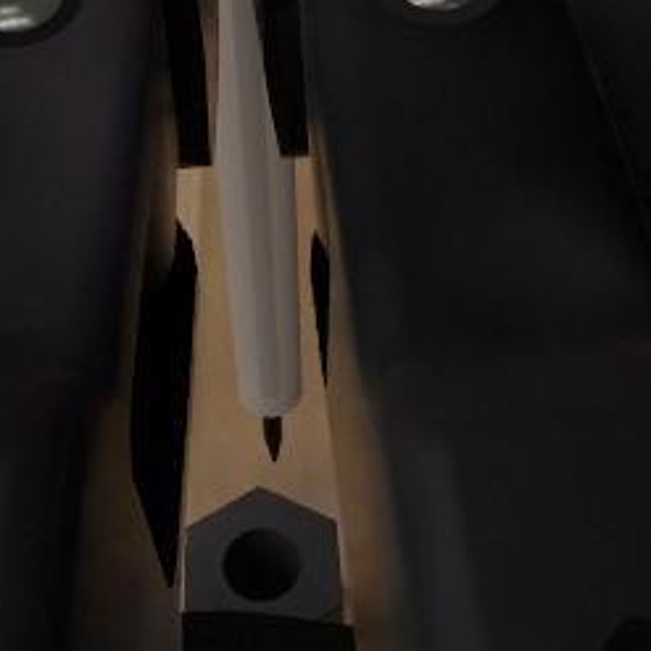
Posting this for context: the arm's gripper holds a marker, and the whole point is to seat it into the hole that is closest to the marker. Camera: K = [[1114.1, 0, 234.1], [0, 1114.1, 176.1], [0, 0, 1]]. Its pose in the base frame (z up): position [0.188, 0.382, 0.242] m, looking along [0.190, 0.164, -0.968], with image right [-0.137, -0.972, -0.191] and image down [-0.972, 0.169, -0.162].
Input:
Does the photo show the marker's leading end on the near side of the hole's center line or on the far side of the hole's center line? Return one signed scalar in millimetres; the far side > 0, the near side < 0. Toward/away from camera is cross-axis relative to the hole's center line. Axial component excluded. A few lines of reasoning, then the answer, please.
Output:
Leading end at (274, 459), hole at (261, 564)
Gap along the axis ≈ 32.7 mm
Pushed straight in, it lands at (286, 574)
Its miss has a component of 12.8 px to the near side
Scale that way ≈ 5.92 px/mm
Offset = 12.8 / 5.92 = 2.2 mm
So: -2.2
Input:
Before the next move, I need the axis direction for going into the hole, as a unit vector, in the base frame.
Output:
[-0.59, 0.16, -0.79]
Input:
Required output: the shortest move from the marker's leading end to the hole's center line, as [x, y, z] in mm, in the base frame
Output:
[1.8, 3.8, -0.6]
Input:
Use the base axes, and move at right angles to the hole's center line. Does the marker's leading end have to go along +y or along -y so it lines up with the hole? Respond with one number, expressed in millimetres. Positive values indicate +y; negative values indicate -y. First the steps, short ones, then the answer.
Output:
Move right ≈ -3.7 mm, along [-0.02, -0.98, -0.18]
Move to the far side ≈ 2.2 mm, along [0.81, 0.08, -0.58]
y: -3.7 × -0.98 + 2.2 × 0.08 = 3.8 mm
So: 3.8
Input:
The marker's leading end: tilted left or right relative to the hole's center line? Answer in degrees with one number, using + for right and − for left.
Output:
-1
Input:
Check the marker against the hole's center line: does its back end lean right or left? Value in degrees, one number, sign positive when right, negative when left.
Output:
1
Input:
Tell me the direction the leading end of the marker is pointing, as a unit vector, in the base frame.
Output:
[-0.59, 0.18, -0.79]
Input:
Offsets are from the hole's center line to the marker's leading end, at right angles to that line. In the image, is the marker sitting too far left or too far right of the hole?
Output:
Right
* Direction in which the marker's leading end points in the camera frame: [0.06, 0.73, 0.68]
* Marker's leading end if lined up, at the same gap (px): (246, 449)
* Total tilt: 1 degree
